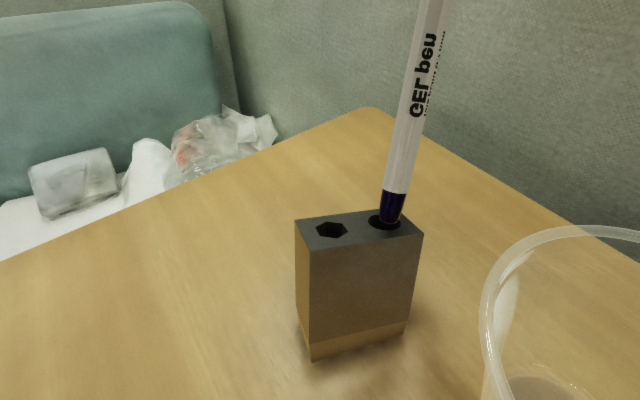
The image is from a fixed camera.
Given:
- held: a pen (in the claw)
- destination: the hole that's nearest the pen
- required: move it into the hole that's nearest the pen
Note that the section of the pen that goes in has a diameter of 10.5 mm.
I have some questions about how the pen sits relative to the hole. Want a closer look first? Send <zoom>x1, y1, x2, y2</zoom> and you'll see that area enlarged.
<zoom>320, 120, 460, 260</zoom>
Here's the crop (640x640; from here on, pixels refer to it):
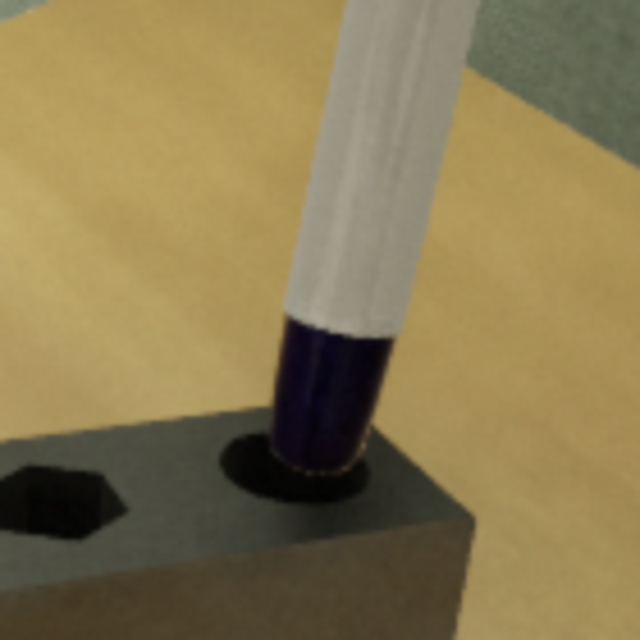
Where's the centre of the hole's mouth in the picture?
(294, 466)
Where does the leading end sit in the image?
(308, 467)
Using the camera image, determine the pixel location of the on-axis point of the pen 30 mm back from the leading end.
(382, 143)
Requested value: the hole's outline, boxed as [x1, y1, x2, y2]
[218, 431, 370, 504]
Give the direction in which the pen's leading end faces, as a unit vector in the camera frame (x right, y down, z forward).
[-0.14, 0.93, 0.34]
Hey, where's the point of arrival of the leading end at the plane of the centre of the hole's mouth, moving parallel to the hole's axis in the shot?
(306, 489)
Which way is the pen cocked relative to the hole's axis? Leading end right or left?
left
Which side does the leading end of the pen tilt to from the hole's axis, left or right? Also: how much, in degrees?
left, 5°
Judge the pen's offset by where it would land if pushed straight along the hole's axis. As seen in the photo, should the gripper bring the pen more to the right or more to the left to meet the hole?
It should bring it more to the left.
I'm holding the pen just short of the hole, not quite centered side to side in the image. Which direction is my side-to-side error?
Rightward.
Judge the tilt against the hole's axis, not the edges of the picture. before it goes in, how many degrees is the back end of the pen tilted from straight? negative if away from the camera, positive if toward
-7°
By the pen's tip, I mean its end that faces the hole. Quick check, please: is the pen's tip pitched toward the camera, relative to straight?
Yes
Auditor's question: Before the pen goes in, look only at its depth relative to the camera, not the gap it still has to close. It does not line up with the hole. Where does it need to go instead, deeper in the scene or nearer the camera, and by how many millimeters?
Deeper in the scene, 4.1 mm
